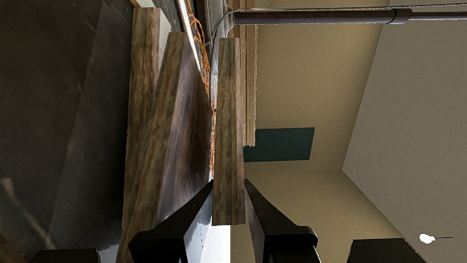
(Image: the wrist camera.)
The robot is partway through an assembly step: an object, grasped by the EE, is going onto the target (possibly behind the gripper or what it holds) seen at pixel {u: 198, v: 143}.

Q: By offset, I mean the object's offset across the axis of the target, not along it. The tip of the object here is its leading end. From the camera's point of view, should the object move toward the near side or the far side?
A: Toward the near side.
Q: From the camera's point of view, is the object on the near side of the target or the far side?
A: The far side.
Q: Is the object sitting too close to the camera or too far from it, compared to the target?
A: Too far
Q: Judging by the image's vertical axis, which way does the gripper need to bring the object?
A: Down
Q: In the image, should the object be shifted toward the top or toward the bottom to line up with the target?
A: Toward the bottom
